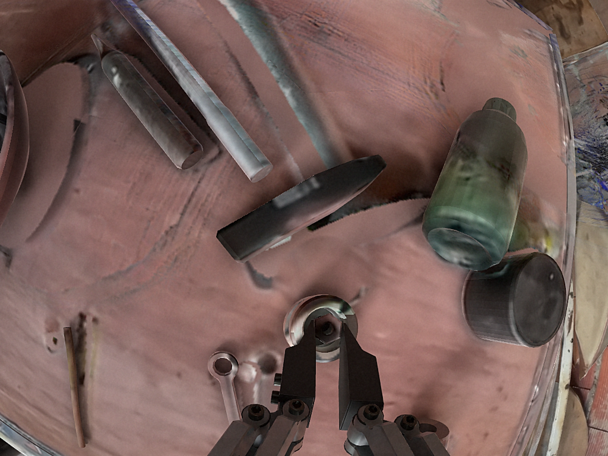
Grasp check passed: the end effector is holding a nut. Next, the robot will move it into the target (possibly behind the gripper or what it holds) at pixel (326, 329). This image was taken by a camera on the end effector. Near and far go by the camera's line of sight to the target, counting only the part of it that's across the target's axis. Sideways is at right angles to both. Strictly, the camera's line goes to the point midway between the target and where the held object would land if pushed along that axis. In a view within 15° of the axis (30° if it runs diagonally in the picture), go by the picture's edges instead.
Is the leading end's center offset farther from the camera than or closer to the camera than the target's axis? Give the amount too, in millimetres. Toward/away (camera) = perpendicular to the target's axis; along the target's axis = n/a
1.6 mm closer

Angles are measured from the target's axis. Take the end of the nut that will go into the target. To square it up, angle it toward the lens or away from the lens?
Toward the lens

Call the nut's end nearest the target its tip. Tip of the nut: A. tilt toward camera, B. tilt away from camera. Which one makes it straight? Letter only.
A

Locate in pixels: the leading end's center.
[325, 328]

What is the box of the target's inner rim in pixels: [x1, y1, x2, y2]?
[302, 306, 348, 352]

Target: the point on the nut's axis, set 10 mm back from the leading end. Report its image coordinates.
[327, 328]

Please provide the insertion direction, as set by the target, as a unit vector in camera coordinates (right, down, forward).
[-0.17, 0.18, 0.97]

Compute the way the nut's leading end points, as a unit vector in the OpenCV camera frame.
[-0.03, 0.30, 0.95]

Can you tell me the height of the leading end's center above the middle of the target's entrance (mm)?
4.4

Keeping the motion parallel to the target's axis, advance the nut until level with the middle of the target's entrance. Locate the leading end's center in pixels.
[323, 327]
